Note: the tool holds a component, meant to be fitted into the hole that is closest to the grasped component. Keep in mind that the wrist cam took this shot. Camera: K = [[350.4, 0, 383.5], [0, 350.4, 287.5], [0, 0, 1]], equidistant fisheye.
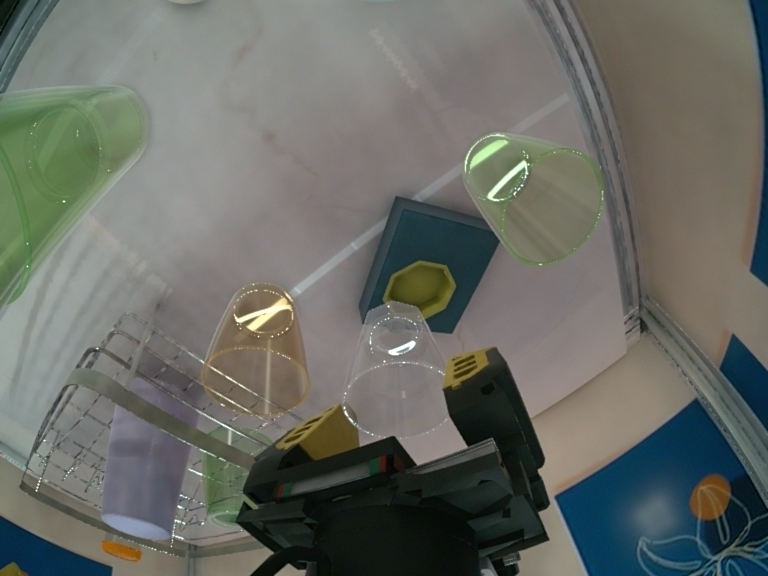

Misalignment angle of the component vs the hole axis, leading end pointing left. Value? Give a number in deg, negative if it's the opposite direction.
-7

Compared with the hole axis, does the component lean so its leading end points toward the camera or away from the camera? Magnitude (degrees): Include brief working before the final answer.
Leading end at (394, 329)
50 mm back along its center line: (398, 377)
If it were straight, that would be at (411, 383)
The difference has a component of 9.5 px toward the camera
At about 1.01 px/mm, that's 9.5 / 1.01 = 9.4 mm
Its back end leans asin(9.4 / 50) = 11° that way, so its leading end points away from the camera
=> Away, 11°

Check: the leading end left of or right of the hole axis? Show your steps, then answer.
Leading end at (394, 329), hole at (420, 292)
Gap along the axis ≈ 27.8 mm
Pushed straight in, it lands at (387, 304)
Its miss has a component of 35.2 px left
Scale that way ≈ 1.31 px/mm
Offset = 35.2 / 1.31 = 26.9 mm
=> Left

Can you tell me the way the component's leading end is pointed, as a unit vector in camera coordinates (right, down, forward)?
[-0.02, -0.47, 0.88]

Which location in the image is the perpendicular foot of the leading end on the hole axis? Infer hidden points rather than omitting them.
(430, 316)
